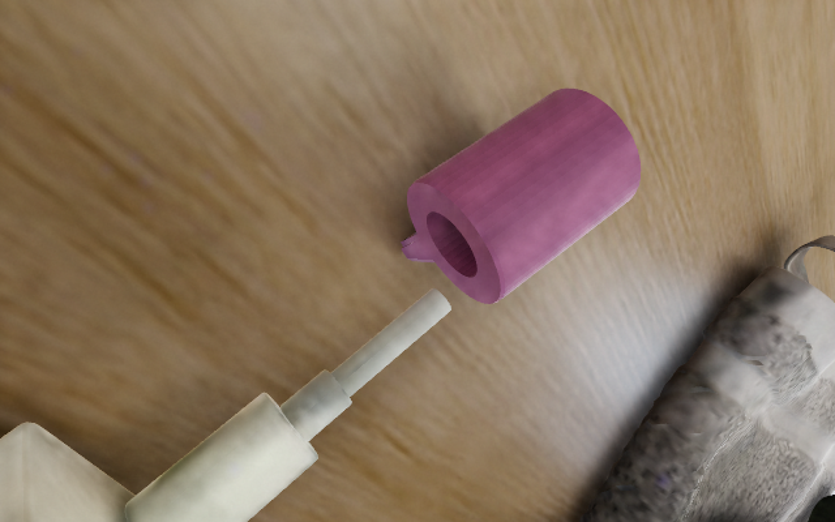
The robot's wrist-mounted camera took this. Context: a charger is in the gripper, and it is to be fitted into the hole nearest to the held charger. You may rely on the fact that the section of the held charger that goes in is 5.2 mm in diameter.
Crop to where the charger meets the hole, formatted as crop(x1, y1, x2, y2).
crop(210, 122, 610, 522)
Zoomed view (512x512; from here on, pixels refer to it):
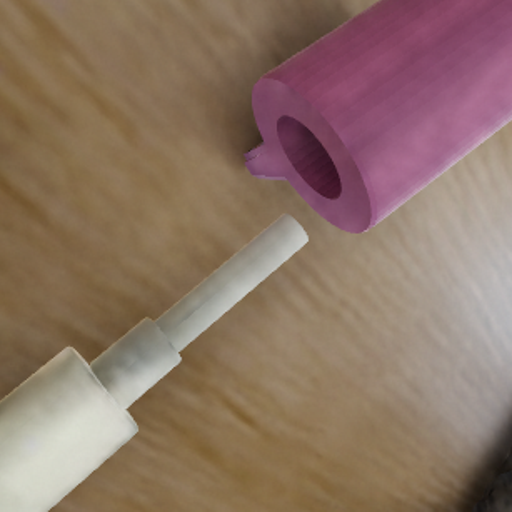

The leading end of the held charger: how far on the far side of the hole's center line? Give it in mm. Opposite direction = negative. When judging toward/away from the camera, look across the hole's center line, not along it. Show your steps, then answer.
Leading end at (295, 227), hole at (308, 158)
Gap along the axis ≈ 5.8 mm
Pushed straight in, it lands at (339, 195)
Its miss has a component of 3.7 px towards the camera
Scale that way ≈ 3.53 px/mm
Offset = 3.7 / 3.53 = 1.0 mm
=> -1.0

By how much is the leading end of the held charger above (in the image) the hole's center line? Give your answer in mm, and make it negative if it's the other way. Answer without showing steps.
-5.0

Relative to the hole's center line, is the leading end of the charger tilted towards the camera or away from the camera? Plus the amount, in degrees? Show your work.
If it were straight, the charger would be seen about 73° from end-on
It's seen about 74° from end-on
Its back end leans 74 - 73 = 1° away from the camera, so its leading end points towards the camera
=> 1° towards

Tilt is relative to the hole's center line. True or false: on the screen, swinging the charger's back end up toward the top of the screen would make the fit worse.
False

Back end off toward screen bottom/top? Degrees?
Toward screen bottom, 3°

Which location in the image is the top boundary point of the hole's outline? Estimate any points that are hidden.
(278, 117)

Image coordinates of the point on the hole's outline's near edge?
(322, 145)

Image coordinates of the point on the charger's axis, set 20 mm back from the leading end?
(135, 361)

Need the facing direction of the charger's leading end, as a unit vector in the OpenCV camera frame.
[0.75, -0.60, 0.29]

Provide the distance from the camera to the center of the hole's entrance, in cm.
7.4 cm

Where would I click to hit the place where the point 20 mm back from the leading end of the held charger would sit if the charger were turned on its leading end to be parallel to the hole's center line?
(128, 351)

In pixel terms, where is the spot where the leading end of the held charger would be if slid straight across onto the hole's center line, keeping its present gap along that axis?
(264, 189)
